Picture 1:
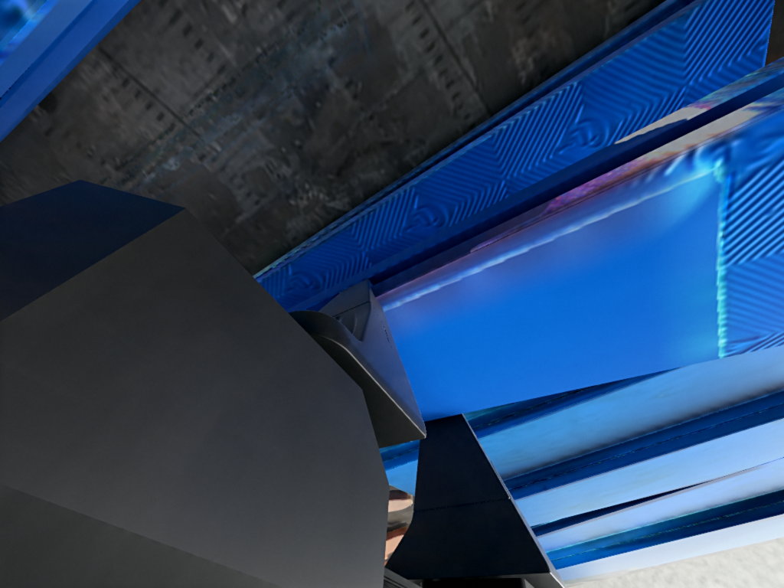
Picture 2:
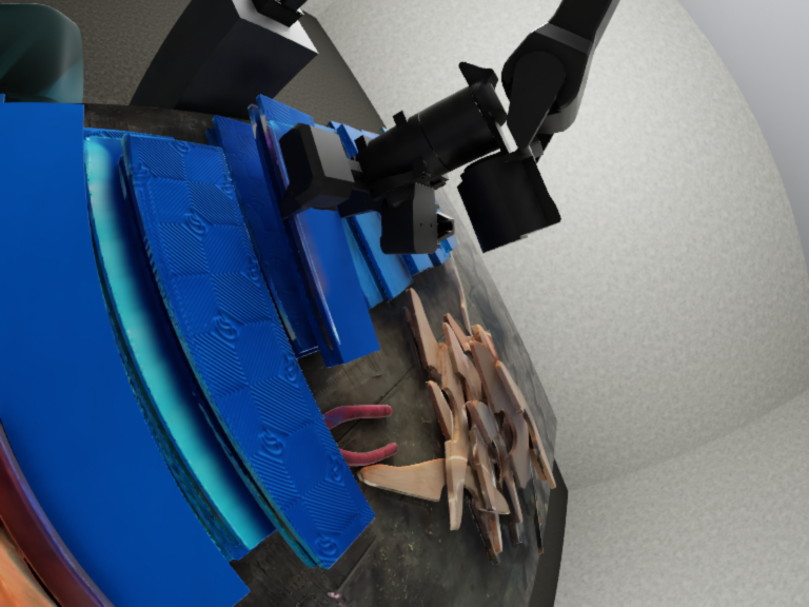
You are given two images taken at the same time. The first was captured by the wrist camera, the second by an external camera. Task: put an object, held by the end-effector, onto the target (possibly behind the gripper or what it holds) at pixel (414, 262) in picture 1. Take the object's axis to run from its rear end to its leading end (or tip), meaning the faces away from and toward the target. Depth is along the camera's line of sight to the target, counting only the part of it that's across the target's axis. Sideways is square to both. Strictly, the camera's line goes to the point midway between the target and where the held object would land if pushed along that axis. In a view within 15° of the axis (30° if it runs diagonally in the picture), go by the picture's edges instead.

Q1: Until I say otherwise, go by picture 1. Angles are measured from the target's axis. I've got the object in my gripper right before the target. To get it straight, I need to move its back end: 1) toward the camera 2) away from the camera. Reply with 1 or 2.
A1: 1
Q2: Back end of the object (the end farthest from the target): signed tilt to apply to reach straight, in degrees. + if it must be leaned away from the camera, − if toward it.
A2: -3°
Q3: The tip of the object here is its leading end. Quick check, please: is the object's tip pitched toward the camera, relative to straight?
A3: Yes
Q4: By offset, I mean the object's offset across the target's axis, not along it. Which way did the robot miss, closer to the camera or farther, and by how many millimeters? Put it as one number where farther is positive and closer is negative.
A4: +19 mm
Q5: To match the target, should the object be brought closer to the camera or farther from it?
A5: Closer
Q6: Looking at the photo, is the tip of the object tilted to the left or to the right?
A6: To the right.
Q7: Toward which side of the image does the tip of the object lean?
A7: Right
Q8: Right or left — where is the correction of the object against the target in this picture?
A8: Right
